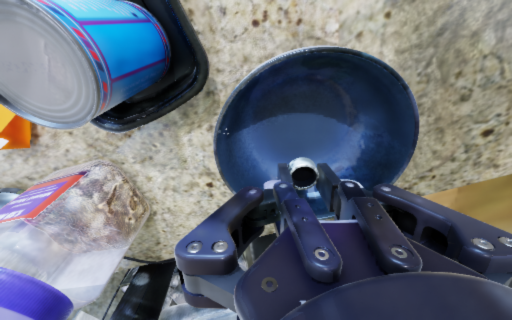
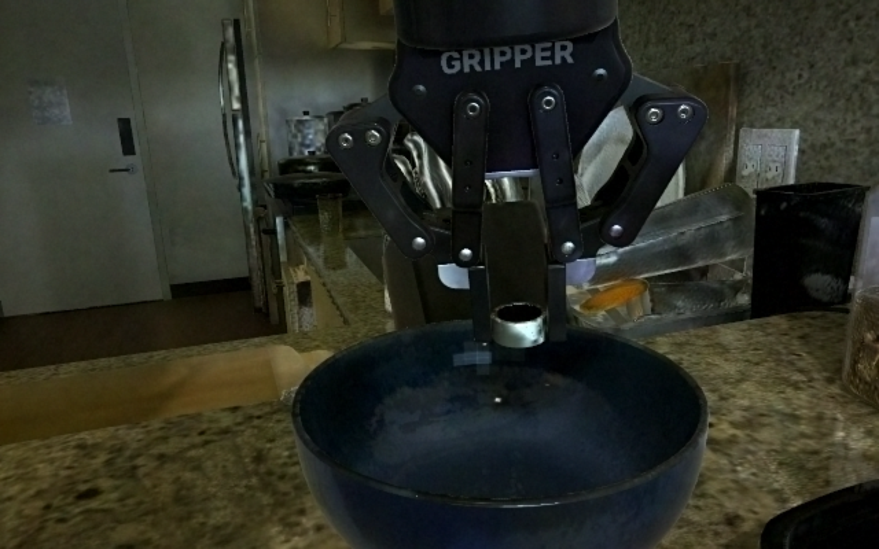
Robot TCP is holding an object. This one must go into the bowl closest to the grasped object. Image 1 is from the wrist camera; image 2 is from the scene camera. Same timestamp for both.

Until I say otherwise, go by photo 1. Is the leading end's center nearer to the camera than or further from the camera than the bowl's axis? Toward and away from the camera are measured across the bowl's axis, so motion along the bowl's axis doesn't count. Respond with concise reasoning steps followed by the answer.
Photo 1: leading end at (301, 170), bowl at (310, 157)
Photo 2: leading end at (519, 335), bowl at (493, 382)
Let g be the gap along the axis, d the offset away from photo 1's camera, and s the offset to the right in photo 1
s ≈ -10.1 mm
In photo 1 it looks 7.7 mm out along the axis: 0.58 g + 0.82 d + 0.04 s = 7.7
In photo 2 it looks 19.7 mm out along the axis: 0.91 g + 0.4 d - 0.12 s = 19.7
Solving: g = 23.2 mm, d = -6.5 mm
Final answer: nearer
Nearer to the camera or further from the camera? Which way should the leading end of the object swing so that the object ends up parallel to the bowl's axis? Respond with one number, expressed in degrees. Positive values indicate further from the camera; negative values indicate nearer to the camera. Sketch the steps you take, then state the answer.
If it were straight, the object would be seen about 38° from end-on
It's seen about 34° from end-on
Its tail end leans 38 - 34 = 4° nearer to the camera, so its leading end points further from the camera
Final answer: -4
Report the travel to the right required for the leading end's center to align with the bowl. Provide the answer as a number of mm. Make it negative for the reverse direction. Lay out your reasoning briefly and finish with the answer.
Leading end at (301, 170), bowl at (310, 157)
Gap along the axis ≈ 23.3 mm
Pushed straight in, it lands at (297, 154)
Its miss has a component of 11.4 px to the left
Scale that way ≈ 1.13 px/mm
Offset = 11.4 / 1.13 = 10.1 mm
Final answer: 10.1
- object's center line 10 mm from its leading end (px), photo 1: (303, 176)
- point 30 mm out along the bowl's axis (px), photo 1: (316, 178)
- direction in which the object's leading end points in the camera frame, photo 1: [0.01, -0.49, 0.87]
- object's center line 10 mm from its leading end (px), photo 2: (519, 314)
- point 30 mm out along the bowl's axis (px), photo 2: (493, 318)
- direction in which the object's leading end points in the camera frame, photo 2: [0.09, 0.94, 0.34]
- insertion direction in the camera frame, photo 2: [0.04, 0.97, 0.25]
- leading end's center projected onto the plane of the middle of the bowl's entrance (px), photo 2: (520, 385)
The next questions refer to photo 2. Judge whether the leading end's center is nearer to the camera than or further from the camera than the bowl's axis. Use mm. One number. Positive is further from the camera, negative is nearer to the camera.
-3.2
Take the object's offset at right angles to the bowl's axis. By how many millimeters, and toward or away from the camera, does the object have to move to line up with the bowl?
3.2 mm away from the camera.
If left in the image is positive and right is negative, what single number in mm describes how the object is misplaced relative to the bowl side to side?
-11.6 mm
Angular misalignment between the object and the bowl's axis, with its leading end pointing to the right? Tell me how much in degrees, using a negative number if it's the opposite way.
2
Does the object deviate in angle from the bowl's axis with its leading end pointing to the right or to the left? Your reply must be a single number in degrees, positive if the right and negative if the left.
2
